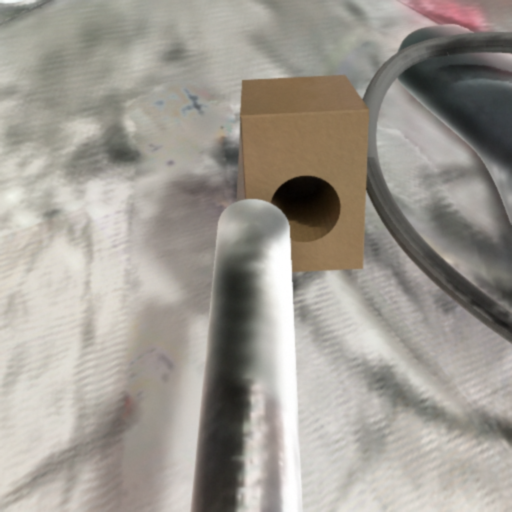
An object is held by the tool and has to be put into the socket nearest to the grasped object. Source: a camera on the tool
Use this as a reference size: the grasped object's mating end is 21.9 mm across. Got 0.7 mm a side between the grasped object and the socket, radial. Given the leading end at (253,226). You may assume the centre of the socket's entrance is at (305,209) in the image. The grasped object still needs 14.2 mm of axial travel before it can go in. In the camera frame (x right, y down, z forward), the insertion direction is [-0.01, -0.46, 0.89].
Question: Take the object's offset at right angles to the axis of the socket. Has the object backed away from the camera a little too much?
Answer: No

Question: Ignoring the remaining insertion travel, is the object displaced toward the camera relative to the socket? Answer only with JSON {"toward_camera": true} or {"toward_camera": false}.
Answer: {"toward_camera": true}

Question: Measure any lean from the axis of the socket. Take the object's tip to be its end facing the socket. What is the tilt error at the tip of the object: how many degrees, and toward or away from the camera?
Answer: 13° toward the camera

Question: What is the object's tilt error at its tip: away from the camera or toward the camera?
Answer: The tip is off by 13° toward the camera.

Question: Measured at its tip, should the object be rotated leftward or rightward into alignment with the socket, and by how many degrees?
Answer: Leftward, 3°
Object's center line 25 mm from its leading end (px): (252,284)
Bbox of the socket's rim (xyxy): [269, 175, 340, 242]
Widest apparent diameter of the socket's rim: 71 px
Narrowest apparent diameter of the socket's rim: 66 px
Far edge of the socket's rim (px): (307,242)
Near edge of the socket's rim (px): (302,175)
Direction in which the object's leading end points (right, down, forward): [0.01, -0.66, 0.76]
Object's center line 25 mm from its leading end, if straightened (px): (254,265)
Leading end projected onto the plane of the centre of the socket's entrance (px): (253,208)
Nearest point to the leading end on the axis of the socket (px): (308,228)
